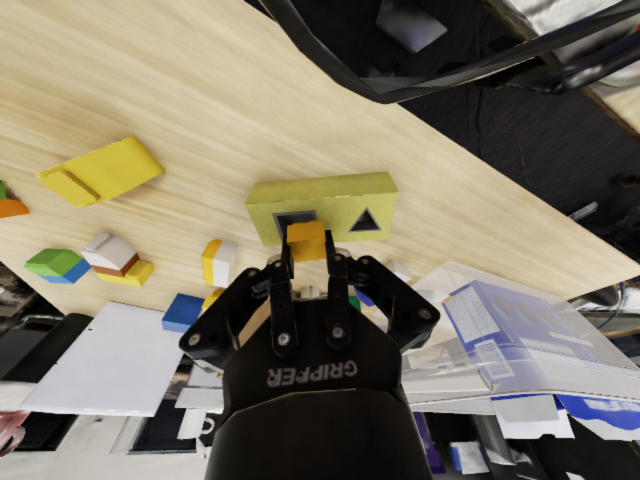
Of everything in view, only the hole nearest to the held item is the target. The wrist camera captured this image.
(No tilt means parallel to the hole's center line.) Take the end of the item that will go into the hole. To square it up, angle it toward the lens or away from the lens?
Away from the lens

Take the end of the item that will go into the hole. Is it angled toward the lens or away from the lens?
Toward the lens

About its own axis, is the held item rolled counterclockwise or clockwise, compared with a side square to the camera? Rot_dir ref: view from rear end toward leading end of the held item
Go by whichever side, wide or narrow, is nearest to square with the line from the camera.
counterclockwise
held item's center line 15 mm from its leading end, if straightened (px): (306, 242)

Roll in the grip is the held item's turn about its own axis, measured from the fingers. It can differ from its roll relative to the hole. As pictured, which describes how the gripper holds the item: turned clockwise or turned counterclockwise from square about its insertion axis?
It's held turned counterclockwise from square.
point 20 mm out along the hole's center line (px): (295, 243)
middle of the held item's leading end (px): (307, 230)
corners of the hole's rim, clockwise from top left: (276, 215), (312, 213), (316, 239), (284, 240)
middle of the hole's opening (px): (297, 228)
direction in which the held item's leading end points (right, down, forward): [-0.09, -0.78, 0.62]

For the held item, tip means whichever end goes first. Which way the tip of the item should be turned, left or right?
It should be turned to the right.

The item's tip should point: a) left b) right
b
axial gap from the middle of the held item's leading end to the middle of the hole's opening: 3 mm
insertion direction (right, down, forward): [0.02, -0.71, 0.71]
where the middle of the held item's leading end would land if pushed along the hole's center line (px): (307, 228)
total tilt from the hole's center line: 9°
